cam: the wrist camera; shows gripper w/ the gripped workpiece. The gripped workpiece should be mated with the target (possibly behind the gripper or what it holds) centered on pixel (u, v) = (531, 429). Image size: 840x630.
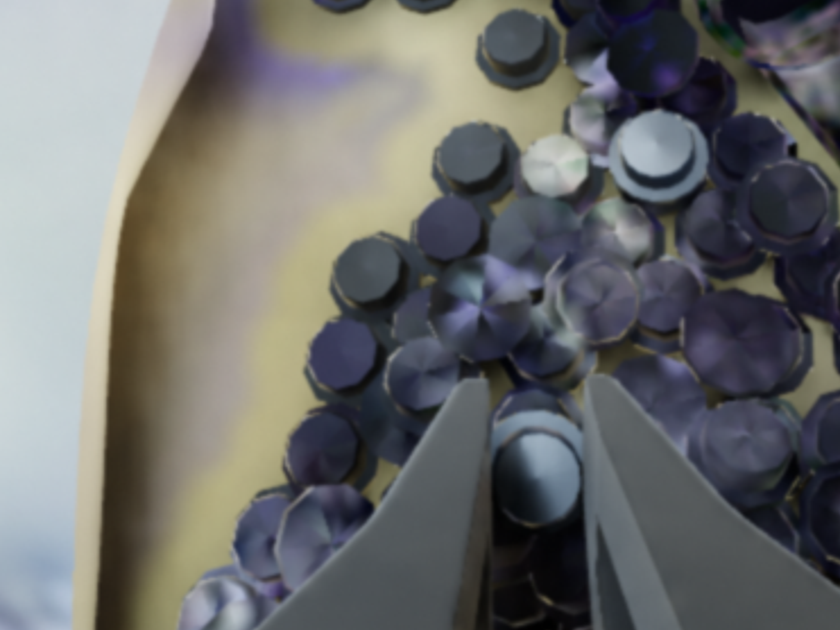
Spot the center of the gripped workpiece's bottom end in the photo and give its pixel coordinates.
(535, 470)
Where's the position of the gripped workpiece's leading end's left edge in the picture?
(476, 473)
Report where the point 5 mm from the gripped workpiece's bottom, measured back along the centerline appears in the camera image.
(537, 478)
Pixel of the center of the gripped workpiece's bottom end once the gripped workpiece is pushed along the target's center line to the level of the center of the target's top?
(545, 479)
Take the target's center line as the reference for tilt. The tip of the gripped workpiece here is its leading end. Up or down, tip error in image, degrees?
Up 17°
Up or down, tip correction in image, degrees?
Down 17°
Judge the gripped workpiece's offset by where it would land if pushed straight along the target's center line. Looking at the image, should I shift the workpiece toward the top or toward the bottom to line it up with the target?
Shift it toward the top of the image.
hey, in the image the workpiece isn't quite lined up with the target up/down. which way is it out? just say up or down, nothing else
down
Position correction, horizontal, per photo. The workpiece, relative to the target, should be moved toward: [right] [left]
Left
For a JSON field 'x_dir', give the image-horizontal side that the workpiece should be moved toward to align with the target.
left
